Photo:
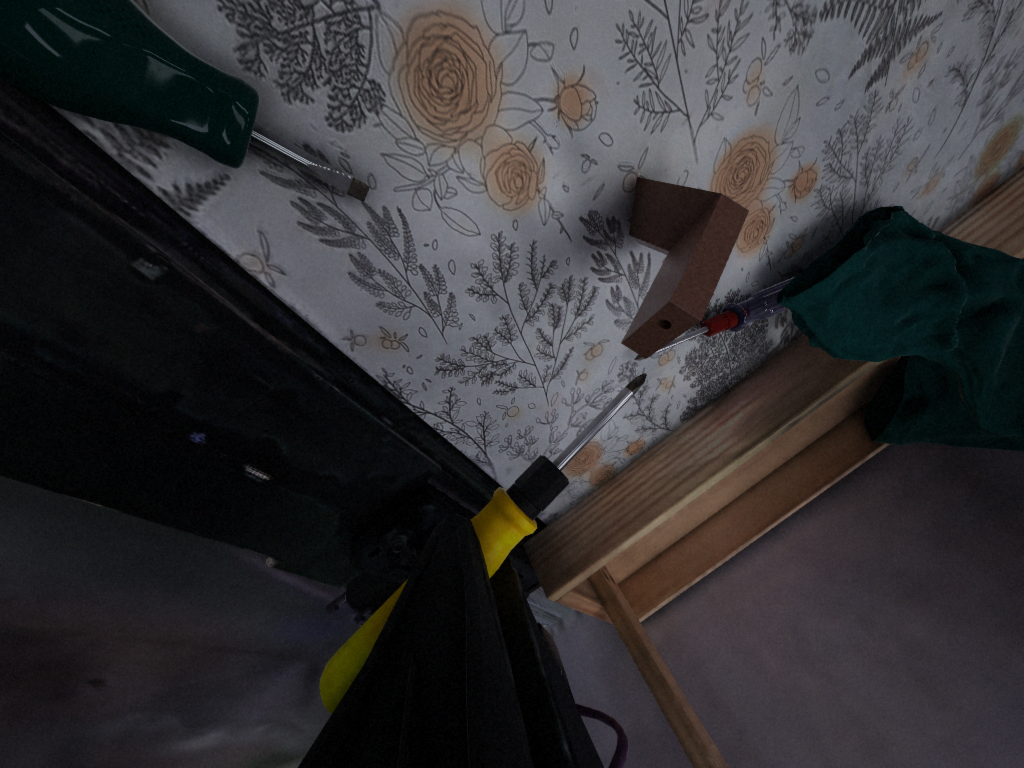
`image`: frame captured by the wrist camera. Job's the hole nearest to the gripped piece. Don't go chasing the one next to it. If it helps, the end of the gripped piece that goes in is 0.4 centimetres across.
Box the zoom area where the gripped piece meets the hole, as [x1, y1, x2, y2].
[550, 280, 720, 450]
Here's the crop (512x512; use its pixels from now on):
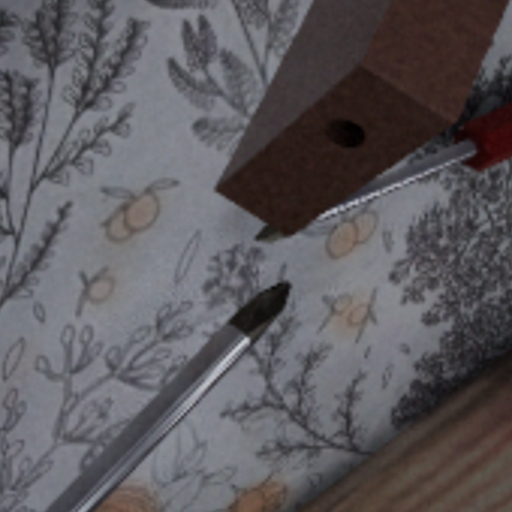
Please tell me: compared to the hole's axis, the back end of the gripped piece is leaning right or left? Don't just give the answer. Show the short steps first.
Leading end at x=287, y=283
30 mm back along its center line: x=112, y=465
If it were straight, that would be at x=185, y=500
The difference has a component of 81.6 px left
At about 9.34 px/mm, that's 81.6 / 9.34 = 8.7 mm
Its back end leans asin(8.7 / 30) = 17° that way, so its leading end points right
Final answer: left
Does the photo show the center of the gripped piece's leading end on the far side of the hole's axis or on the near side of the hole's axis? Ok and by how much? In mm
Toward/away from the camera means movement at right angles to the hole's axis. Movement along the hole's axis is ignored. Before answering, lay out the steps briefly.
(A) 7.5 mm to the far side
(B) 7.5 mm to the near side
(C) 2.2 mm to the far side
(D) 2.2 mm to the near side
Leading end at x=287, y=283, hole at x=344, y=133
Gap along the axis ≈ 21.6 mm
Pushed straight in, it lands at x=351, y=148
Its miss has a component of 11.6 px to the far side
Scale that way ≈ 5.32 px/mm
Offset = 11.6 / 5.32 = 2.2 mm
Final answer: C
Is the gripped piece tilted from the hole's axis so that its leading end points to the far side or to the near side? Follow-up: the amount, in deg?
near side, 10°
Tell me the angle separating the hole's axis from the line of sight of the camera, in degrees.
51°
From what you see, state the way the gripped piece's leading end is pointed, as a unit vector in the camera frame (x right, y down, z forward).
[0.71, -0.70, 0.11]
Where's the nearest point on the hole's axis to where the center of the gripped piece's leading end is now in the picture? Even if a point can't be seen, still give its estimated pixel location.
x=279, y=269
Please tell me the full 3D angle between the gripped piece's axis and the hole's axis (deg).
19°
